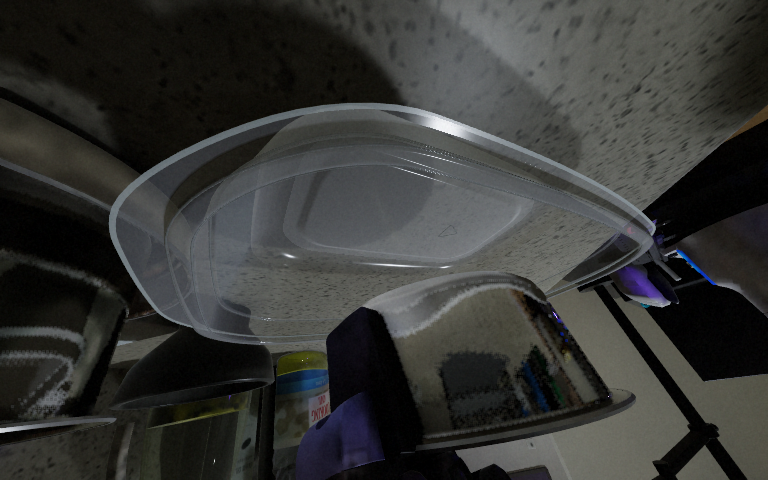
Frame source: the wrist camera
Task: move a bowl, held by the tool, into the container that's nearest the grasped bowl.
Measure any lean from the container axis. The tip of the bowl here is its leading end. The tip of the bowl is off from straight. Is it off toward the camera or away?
away

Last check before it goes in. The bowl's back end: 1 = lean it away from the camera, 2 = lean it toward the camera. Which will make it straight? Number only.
1

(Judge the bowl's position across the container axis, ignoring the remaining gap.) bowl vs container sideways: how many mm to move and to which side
9.2 mm, right

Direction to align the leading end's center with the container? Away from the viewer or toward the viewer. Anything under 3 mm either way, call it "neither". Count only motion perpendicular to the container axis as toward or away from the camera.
away

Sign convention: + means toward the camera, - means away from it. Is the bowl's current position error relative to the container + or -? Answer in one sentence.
The error is +.
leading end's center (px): (431, 311)
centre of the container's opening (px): (445, 299)
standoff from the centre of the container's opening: 6.4 mm
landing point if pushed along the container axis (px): (427, 299)
